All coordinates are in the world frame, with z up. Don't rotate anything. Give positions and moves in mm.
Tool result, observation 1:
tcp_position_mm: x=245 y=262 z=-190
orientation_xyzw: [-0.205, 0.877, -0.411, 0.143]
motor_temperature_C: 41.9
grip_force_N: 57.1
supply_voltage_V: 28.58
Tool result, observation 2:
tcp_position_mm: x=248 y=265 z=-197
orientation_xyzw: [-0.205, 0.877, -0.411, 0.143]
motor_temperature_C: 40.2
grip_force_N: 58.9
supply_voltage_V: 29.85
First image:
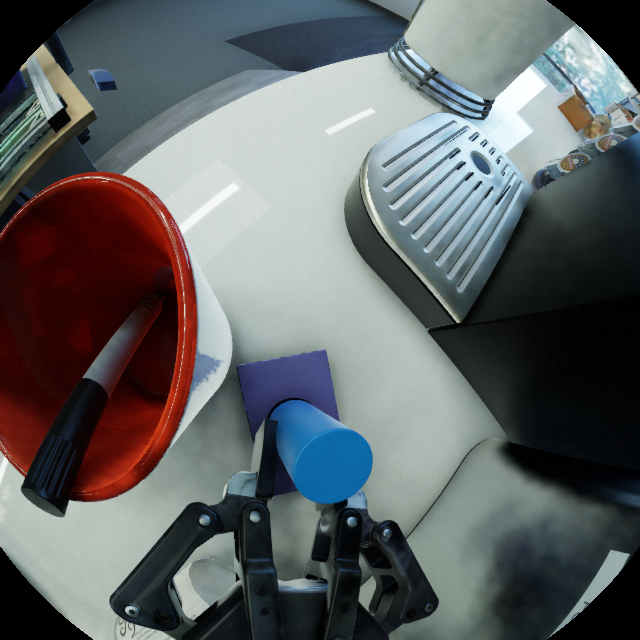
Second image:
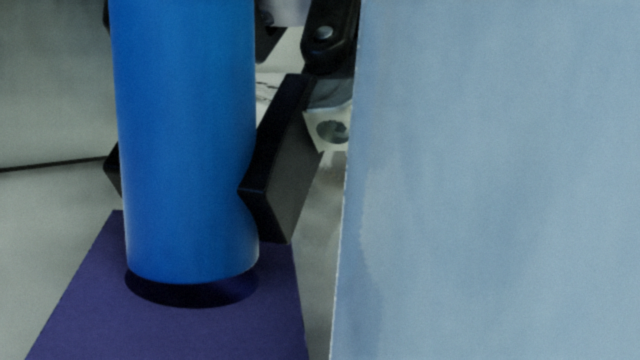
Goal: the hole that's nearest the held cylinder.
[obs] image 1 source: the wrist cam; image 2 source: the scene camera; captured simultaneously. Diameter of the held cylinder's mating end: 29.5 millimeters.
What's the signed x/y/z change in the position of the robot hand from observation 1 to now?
x=3 y=3 z=-7
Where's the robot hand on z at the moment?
-197 mm
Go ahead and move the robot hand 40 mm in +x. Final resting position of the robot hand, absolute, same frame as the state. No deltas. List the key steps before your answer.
Now at x=248 y=265 z=-197
Move by x=40 y=0 z=0
x: 248 + 40 = 288
y: 265 + 0 = 265
z: -197 + 0 = -197
So: x=288 y=265 z=-197
